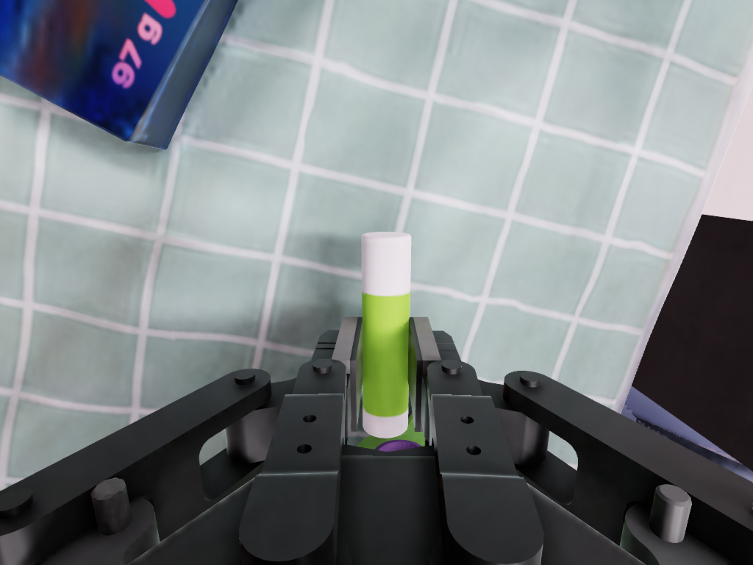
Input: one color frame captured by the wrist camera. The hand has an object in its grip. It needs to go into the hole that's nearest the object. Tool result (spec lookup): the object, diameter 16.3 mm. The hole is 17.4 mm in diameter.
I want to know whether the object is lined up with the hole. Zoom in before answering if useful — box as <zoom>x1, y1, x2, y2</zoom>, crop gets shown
<zoom>280, 260, 580, 560</zoom>
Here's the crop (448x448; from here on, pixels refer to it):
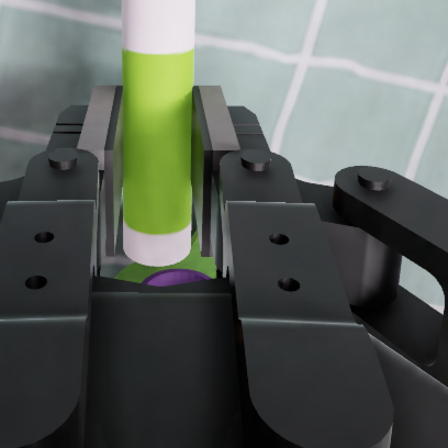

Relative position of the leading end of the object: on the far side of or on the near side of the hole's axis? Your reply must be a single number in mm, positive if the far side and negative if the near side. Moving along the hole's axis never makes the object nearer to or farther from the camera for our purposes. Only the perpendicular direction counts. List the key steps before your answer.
Leading end at (156,249), hole at (180,293)
Gap along the axis ≈ 7.3 mm
Pushed straight in, it lands at (156,275)
Its miss has a component of 17.6 px to the far side
Scale that way ≈ 2.55 px/mm
Offset = 17.6 / 2.55 = 6.9 mm
=> 6.9

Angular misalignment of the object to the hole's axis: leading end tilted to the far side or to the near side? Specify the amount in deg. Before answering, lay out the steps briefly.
If it were straight, the object would be seen about 58° from end-on
It's seen about 60° from end-on
Its back end leans 60 - 58 = 2° to the far side, so its leading end points to the near side
=> 2° to the near side

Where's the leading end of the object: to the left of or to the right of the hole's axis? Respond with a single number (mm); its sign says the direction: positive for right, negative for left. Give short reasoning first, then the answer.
Leading end at (156,249), hole at (180,293)
Gap along the axis ≈ 7.3 mm
Pushed straight in, it lands at (156,275)
Its miss has a component of 23.8 px left
Scale that way ≈ 4.17 px/mm
Offset = 23.8 / 4.17 = 5.7 mm
=> -5.7
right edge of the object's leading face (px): (190,250)
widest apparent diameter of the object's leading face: 67 px
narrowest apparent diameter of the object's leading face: 36 px
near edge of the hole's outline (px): (180,318)
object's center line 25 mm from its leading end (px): (157,152)
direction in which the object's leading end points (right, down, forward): [0.00, 0.97, 0.22]
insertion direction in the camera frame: [0.00, 0.97, 0.26]
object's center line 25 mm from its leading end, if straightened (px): (157,154)
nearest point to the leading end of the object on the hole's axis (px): (180,266)
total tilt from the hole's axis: 2°
